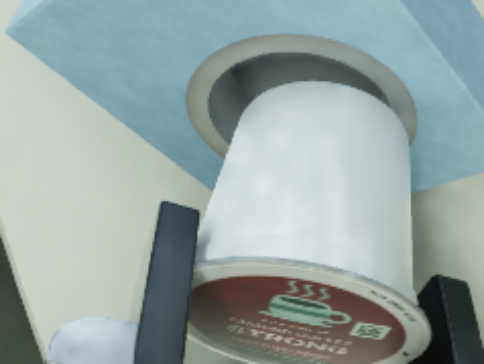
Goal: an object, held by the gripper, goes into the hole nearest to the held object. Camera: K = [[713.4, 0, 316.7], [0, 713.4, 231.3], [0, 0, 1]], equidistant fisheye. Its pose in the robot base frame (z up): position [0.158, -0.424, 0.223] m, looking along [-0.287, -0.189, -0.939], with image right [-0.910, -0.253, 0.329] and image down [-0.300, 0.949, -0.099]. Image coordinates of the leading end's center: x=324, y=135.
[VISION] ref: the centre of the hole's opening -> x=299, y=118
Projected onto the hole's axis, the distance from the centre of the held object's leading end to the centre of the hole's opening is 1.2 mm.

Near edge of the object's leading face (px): x=334, y=79
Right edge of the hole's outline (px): x=393, y=134
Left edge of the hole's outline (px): x=207, y=104
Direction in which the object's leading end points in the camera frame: [0.14, -0.85, 0.50]
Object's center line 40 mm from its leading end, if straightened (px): x=299, y=305
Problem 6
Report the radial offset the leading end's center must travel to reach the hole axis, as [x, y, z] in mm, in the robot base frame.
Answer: [6.2, -0.3, 0.8]
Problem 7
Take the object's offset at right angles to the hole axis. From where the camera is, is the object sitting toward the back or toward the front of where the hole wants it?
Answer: back
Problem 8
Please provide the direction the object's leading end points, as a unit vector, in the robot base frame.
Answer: [-0.01, -0.94, -0.34]
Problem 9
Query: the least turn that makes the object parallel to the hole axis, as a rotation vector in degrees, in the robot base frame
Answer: [1, 0, 1]
